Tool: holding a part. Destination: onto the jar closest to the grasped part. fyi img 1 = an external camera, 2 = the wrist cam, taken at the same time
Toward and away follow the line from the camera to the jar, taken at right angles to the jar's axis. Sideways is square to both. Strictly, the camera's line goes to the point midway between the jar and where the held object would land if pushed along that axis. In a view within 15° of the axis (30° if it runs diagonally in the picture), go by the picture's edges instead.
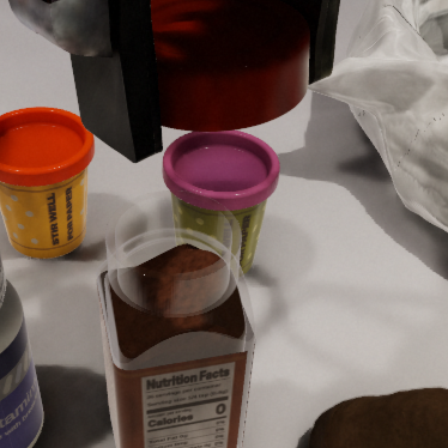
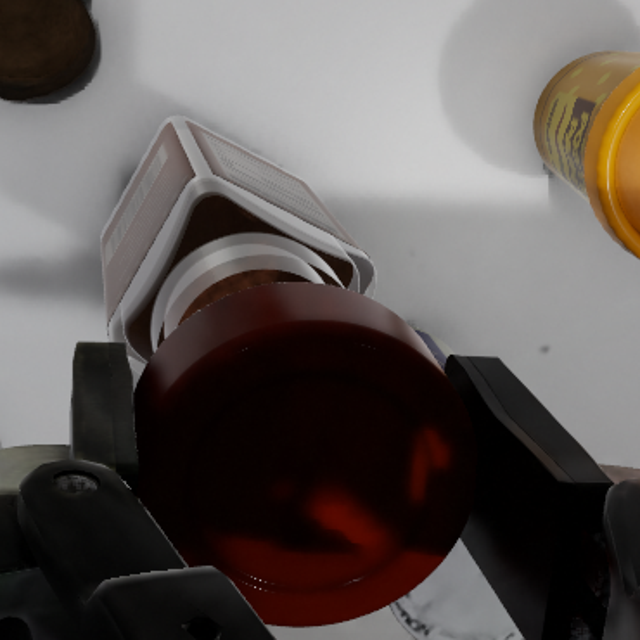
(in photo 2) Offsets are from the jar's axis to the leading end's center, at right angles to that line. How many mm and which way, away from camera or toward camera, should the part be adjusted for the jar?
9.1 mm away from the camera.

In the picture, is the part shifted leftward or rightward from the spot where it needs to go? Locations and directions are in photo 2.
It's shifted leftward.

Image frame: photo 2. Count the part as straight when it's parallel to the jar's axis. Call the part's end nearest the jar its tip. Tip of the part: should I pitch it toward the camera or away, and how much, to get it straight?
Away, 5°
